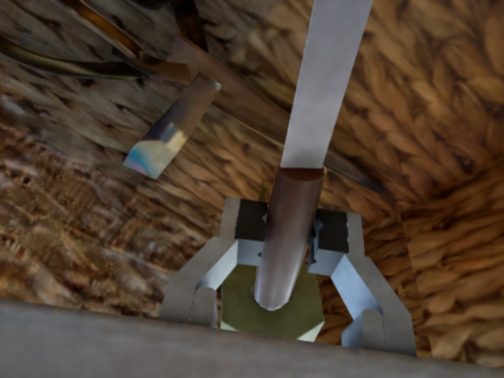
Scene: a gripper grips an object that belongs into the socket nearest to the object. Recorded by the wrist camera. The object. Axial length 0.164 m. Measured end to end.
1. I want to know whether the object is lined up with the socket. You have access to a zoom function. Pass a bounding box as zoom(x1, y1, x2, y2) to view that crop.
zoom(170, 168, 380, 378)
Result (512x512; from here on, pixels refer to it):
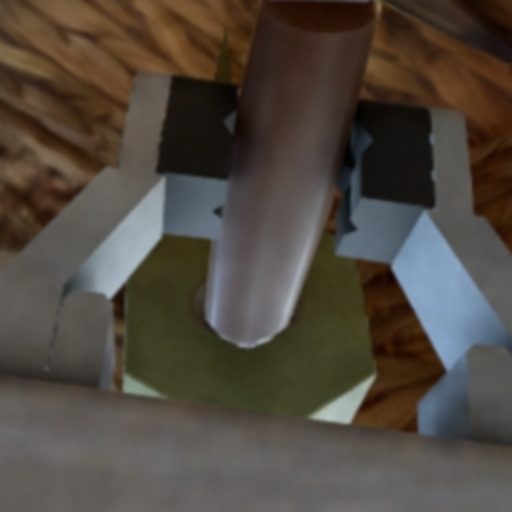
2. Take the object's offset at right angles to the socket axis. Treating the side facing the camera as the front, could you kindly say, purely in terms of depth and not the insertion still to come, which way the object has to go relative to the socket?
Toward the back
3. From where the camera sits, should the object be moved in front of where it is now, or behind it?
behind
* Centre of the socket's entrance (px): (247, 303)
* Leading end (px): (246, 322)
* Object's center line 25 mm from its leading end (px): (262, 256)
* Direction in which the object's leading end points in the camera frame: [-0.07, 0.68, 0.73]
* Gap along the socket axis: 17 mm
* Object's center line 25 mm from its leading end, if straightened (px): (263, 256)
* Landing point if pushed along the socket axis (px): (237, 358)
